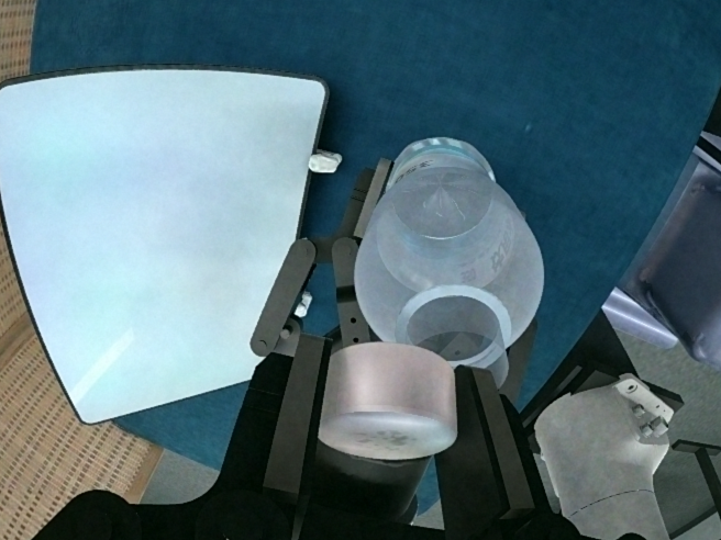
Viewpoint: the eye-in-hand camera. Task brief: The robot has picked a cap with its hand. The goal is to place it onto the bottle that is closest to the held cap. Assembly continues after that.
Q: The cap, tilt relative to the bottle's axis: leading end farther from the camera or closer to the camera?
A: closer
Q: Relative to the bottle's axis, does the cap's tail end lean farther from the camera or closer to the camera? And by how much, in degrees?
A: 15° farther
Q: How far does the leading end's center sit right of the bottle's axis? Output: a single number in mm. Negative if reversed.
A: -15.5
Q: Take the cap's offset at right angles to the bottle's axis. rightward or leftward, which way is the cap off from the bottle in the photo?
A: leftward
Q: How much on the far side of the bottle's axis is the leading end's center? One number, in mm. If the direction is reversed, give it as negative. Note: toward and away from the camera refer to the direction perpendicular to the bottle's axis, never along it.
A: -0.9
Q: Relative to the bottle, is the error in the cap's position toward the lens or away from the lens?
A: Toward the lens
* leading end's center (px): (388, 378)
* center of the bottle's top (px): (453, 335)
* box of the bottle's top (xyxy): [394, 285, 511, 376]
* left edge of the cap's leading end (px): (323, 377)
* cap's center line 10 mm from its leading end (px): (385, 419)
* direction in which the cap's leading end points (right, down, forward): [0.04, -0.77, 0.64]
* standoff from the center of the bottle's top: 17.2 mm
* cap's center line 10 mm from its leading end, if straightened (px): (383, 413)
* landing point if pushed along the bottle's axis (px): (394, 331)
